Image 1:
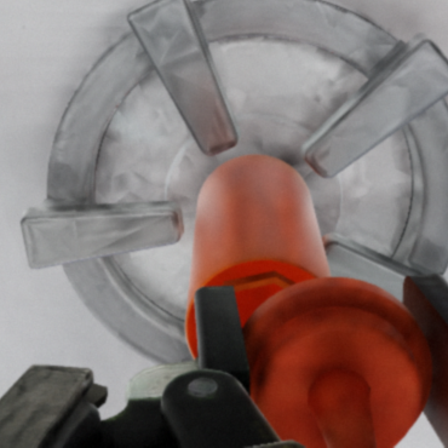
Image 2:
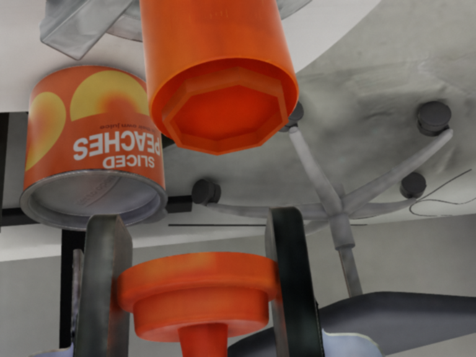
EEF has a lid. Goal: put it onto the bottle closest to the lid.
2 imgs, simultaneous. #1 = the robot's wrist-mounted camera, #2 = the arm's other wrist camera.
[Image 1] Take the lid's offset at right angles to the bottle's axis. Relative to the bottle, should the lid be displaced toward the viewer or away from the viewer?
Away from the viewer

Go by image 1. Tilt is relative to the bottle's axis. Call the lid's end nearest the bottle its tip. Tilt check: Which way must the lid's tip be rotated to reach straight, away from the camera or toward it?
The tip must be rotated 2° toward the camera.

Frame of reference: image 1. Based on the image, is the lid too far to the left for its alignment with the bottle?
No

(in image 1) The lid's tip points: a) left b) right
a

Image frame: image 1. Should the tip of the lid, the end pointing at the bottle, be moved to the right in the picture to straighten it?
Yes
